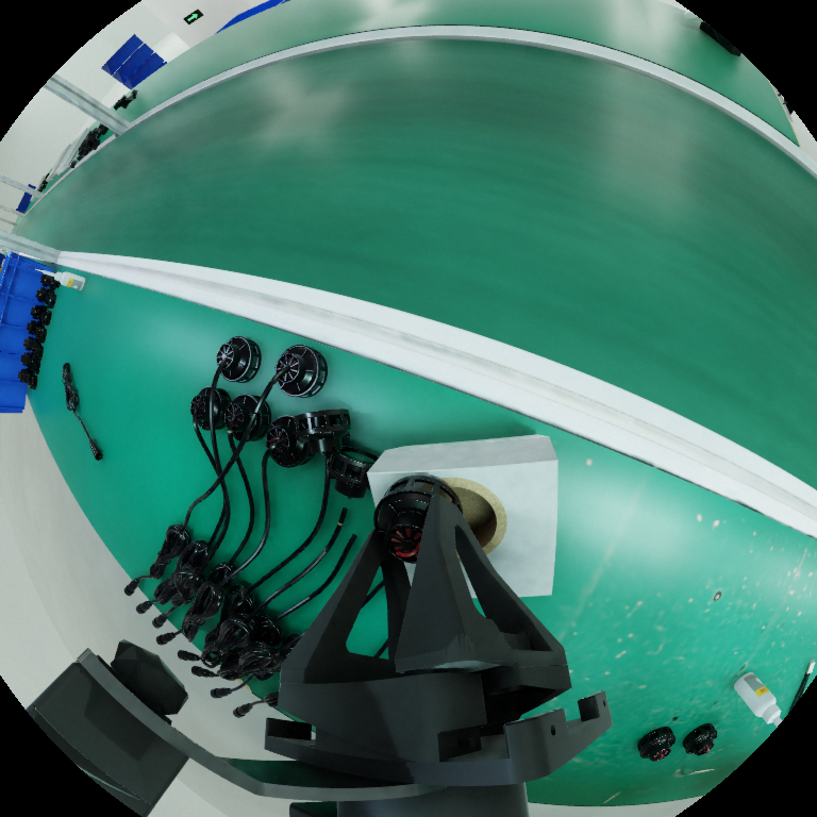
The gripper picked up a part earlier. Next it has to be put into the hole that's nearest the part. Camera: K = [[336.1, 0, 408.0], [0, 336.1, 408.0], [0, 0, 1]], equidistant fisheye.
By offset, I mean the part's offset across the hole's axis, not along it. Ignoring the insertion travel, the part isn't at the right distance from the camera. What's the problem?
It's too close to the camera.

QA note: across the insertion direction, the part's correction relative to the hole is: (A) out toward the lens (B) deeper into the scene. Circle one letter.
B

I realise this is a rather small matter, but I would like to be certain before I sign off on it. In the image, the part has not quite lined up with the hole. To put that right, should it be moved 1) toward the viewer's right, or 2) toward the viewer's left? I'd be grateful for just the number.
1

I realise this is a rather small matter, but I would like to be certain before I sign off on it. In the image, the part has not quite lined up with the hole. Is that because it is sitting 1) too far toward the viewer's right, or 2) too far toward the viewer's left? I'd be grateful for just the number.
2

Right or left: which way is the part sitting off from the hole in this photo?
left
